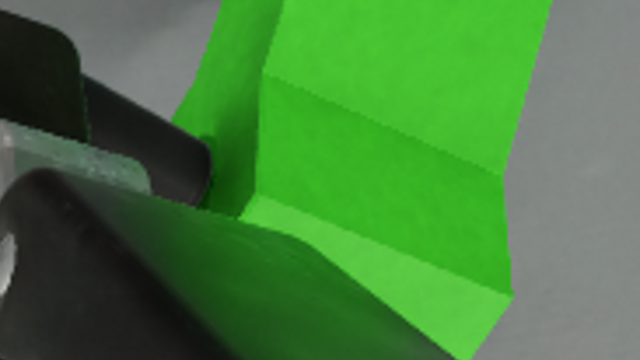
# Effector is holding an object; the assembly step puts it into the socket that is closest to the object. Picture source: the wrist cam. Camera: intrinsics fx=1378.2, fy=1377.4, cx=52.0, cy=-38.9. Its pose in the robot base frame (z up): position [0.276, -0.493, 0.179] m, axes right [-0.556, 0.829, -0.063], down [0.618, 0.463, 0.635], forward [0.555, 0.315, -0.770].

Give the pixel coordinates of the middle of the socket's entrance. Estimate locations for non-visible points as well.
[189, 184]
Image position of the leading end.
[191, 189]
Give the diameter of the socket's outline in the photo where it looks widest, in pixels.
110
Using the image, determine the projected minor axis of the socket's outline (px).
43
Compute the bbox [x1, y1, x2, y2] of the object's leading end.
[165, 147, 218, 231]
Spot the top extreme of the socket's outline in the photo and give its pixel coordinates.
[209, 133]
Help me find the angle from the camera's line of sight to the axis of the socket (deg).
67
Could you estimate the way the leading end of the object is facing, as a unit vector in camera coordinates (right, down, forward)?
[0.85, 0.49, 0.20]
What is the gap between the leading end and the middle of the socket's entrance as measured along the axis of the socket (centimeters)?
0.23
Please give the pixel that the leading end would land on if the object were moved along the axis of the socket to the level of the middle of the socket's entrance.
[207, 195]
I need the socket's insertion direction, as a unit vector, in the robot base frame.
[-0.11, 0.99, 0.00]
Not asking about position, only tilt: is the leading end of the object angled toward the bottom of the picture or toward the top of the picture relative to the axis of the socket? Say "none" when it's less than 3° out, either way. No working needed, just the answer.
down
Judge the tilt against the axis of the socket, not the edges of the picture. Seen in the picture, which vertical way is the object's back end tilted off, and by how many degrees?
Up, 7°
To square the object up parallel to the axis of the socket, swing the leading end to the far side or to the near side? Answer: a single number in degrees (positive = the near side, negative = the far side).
-2
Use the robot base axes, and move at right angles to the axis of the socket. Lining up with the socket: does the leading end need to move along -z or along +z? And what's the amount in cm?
0.50 cm -z
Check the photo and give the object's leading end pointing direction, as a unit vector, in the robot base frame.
[-0.06, 0.99, 0.11]
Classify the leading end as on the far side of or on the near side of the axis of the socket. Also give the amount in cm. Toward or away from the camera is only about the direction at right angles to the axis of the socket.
0.65 cm to the near side
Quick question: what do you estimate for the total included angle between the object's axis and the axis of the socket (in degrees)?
7
